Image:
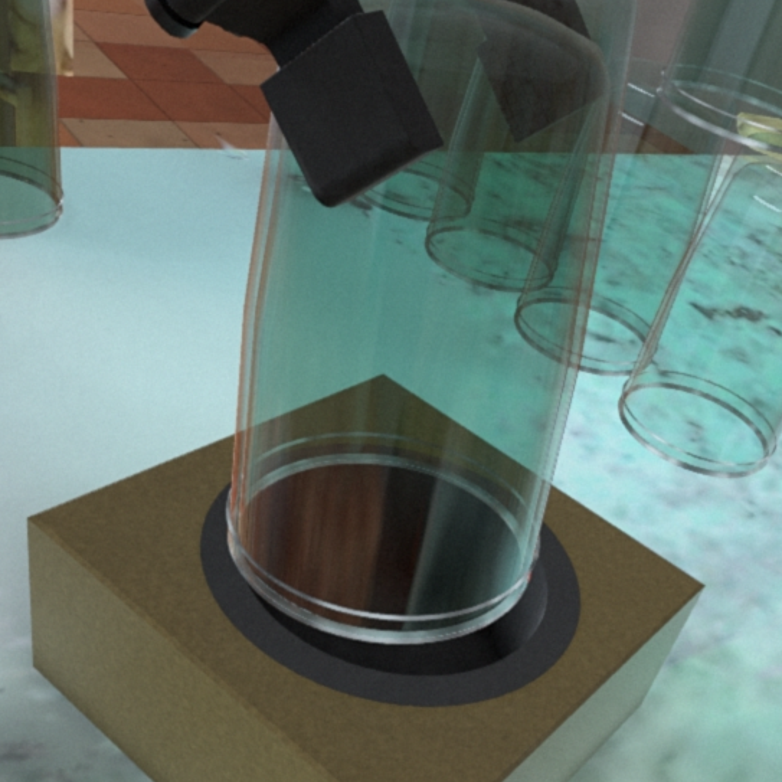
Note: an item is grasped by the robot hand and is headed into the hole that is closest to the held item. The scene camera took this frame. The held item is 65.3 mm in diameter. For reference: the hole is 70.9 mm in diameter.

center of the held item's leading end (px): (382, 541)
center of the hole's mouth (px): (397, 557)
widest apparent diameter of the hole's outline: 314 px
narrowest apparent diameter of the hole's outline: 204 px
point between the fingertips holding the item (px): (478, 121)
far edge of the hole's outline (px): (419, 470)
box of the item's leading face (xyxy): [228, 459, 529, 644]
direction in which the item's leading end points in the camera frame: [-0.18, 0.79, 0.58]
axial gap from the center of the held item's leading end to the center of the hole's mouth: 10.6 mm
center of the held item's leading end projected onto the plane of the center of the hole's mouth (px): (373, 577)
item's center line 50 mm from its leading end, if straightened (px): (434, 336)
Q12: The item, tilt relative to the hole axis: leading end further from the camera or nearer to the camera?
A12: nearer
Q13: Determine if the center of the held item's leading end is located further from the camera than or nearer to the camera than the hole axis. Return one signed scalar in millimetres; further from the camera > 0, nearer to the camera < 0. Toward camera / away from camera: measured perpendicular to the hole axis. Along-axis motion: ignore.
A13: -8.7
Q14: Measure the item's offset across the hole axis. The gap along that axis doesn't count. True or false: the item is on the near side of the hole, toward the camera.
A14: True
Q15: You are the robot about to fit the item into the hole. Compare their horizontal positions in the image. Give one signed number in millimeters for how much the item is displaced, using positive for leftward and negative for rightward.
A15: +4.0 mm
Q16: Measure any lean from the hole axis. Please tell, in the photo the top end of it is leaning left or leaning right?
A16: left
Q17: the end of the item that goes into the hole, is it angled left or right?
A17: right
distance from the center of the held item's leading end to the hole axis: 9.6 mm
